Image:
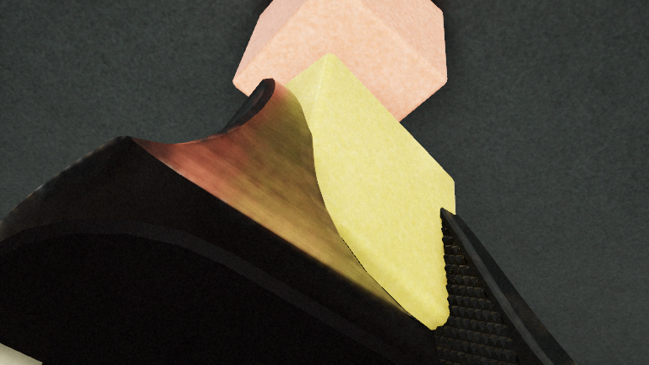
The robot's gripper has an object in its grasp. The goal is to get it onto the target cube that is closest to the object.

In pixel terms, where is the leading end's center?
(324, 164)
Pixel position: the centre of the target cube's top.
(336, 84)
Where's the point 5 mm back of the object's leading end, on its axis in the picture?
(321, 181)
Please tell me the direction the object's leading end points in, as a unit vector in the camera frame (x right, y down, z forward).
[0.12, -0.64, 0.76]
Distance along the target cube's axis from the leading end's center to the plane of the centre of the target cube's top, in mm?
29 mm
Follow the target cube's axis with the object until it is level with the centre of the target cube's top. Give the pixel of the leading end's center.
(339, 83)
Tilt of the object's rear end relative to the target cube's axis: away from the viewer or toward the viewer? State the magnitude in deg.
1° away
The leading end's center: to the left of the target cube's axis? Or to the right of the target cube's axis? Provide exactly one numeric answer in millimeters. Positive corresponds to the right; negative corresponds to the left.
1
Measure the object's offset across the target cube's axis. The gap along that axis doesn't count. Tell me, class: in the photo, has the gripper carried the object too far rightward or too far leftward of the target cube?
It has carried it too far rightward.
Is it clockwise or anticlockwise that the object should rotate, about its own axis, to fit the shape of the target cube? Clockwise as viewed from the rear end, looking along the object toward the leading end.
anticlockwise
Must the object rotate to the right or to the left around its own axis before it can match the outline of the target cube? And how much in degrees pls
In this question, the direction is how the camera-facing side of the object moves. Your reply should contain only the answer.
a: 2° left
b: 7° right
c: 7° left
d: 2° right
c
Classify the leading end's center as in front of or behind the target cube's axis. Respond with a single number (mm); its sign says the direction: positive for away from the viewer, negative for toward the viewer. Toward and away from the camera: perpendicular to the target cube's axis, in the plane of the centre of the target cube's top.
0
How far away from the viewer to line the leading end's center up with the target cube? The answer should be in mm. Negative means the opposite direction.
0
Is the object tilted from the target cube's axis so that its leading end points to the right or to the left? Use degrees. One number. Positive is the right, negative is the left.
0
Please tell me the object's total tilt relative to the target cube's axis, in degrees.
1
